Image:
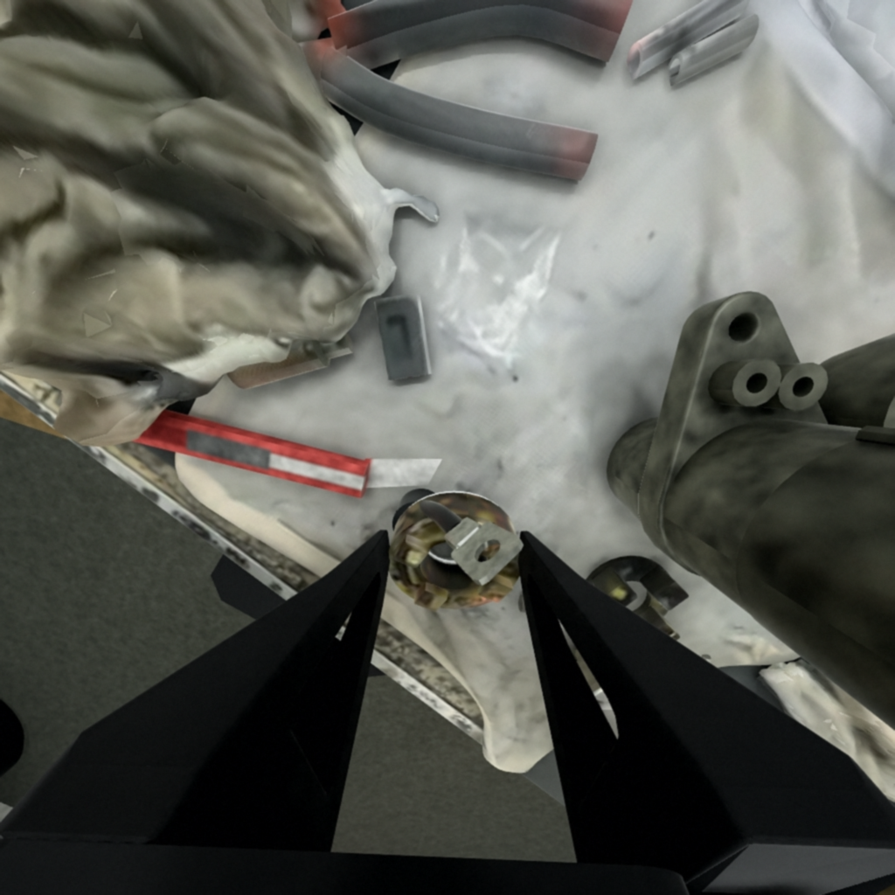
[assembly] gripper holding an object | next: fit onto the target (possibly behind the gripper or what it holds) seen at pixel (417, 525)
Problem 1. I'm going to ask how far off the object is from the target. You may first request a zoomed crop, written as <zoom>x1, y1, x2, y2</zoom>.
<zoom>280, 420, 600, 740</zoom>
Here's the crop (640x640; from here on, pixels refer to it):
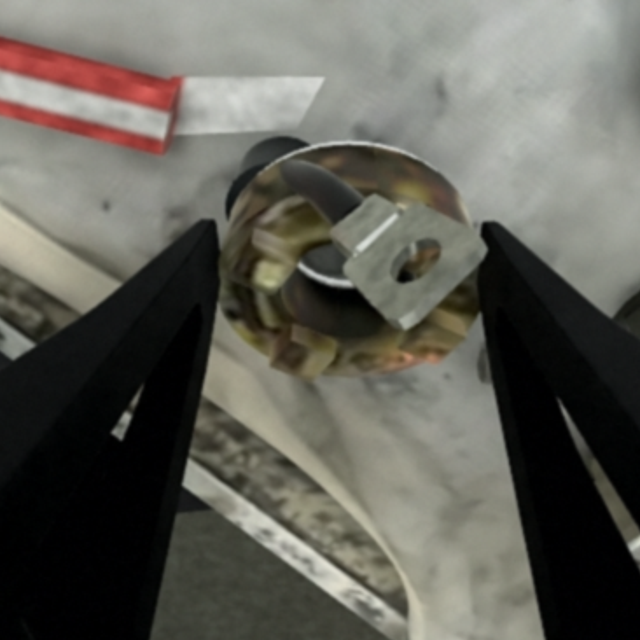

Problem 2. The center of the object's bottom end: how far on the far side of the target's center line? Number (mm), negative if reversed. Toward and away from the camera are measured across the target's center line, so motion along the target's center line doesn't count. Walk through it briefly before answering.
Leading end at (349, 236), target at (276, 209)
Gap along the axis ≈ 15.2 mm
Pushed straight on, it lands at (349, 202)
Its miss has a component of 15.5 px closer to the camera
Scale that way ≈ 3.59 px/mm
Offset = 15.5 / 3.59 = 4.3 mm
Answer: -4.3

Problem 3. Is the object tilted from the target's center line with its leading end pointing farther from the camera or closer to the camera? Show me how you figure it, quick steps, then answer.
Leading end at (349, 236)
50 mm back along its center line: (352, 498)
If it were straight, that would be at (352, 443)
The difference has a component of 63.2 px farther from the camera
At about 5.67 px/mm, that's 63.2 / 5.67 = 11.1 mm
Its rear end leans asin(11.1 / 50) = 13° that way, so its leading end points closer to the camera
Answer: Closer

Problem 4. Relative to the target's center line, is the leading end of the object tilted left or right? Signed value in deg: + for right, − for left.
-2

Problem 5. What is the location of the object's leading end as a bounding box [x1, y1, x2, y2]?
[233, 141, 466, 315]

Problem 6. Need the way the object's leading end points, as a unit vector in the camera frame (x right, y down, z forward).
[0.01, -0.45, 0.89]

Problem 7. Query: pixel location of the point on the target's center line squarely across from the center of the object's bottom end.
(268, 244)

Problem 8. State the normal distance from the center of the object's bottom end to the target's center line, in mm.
18.4 mm
